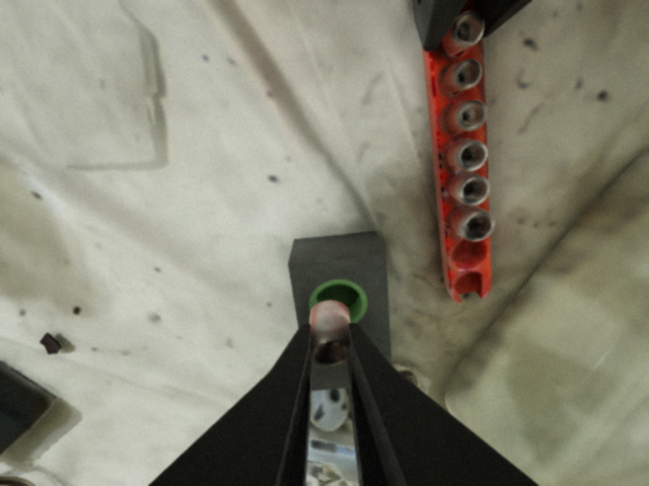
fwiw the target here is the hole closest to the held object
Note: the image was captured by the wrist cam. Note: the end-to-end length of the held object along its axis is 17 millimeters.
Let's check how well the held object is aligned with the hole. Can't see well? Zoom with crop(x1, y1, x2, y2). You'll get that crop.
crop(280, 240, 410, 370)
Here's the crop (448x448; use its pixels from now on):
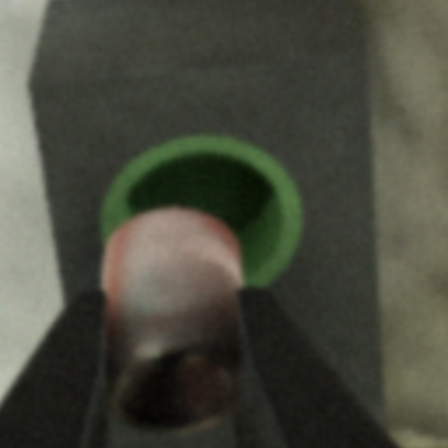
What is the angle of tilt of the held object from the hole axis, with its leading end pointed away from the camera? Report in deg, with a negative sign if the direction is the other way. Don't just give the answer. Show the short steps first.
If it were straight, the held object would be seen about 32° from end-on
It's seen about 45° from end-on
Its back end leans 45 - 32 = 13° away from the camera, so its leading end points toward the camera
Answer: -13
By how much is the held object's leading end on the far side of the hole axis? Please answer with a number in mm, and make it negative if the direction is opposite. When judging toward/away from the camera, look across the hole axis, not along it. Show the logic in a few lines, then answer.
Leading end at (172, 257), hole at (201, 223)
Gap along the axis ≈ 10.3 mm
Pushed straight in, it lands at (170, 206)
Its miss has a component of 18.4 px toward the camera
Scale that way ≈ 7.87 px/mm
Offset = 18.4 / 7.87 = 2.3 mm
Answer: -2.3
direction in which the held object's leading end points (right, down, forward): [-0.01, -0.54, 0.84]
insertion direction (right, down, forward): [0.00, -0.35, 0.94]
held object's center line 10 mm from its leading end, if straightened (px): (174, 315)
